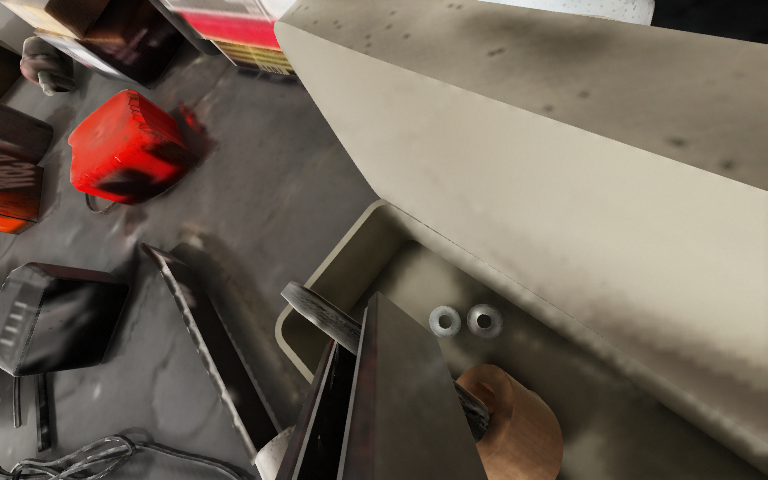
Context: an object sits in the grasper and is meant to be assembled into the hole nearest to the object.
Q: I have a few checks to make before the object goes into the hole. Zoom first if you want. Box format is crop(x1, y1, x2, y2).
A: crop(420, 330, 570, 480)
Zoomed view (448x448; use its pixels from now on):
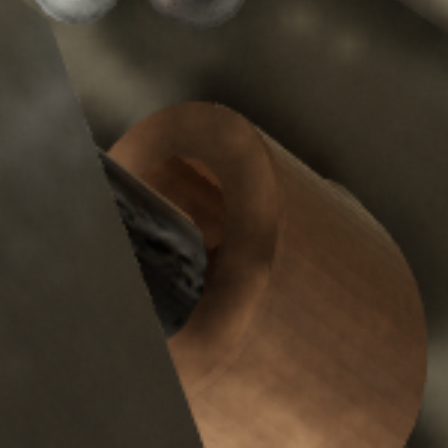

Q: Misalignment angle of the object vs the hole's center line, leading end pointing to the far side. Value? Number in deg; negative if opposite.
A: 0

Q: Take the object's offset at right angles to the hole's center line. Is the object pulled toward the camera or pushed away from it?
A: pulled

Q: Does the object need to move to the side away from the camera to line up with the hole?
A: Yes

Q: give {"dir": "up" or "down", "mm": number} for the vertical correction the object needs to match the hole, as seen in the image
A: {"dir": "up", "mm": 3.7}
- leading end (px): (153, 277)
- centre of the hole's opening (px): (159, 233)
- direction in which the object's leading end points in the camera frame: [0.77, 0.62, 0.12]
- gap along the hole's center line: 2.3 mm
